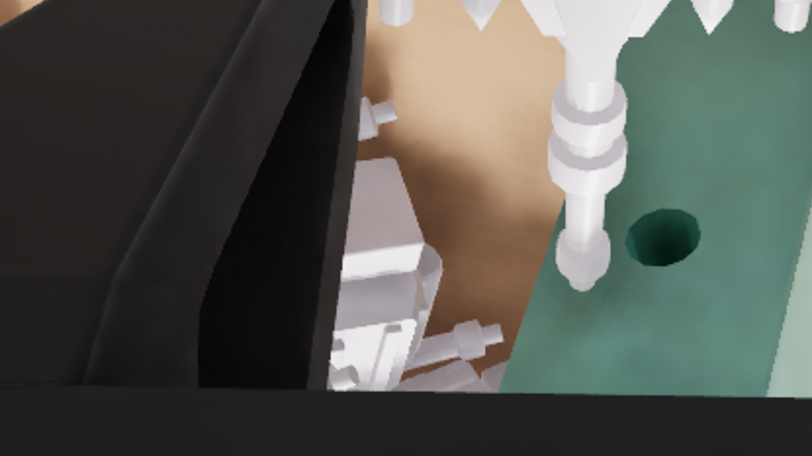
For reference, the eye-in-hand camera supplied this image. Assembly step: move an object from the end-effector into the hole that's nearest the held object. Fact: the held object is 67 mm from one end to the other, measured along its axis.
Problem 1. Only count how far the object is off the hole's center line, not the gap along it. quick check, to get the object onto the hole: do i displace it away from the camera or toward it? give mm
away from the camera, 5.1 mm
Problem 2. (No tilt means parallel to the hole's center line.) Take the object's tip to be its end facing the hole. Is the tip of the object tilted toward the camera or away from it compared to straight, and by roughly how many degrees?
Away from the camera, 6°
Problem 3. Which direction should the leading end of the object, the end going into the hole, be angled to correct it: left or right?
right
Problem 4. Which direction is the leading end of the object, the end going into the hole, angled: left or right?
left
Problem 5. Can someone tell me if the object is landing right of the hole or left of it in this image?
It's landing left of it.
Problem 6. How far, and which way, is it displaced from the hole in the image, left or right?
7.7 mm left
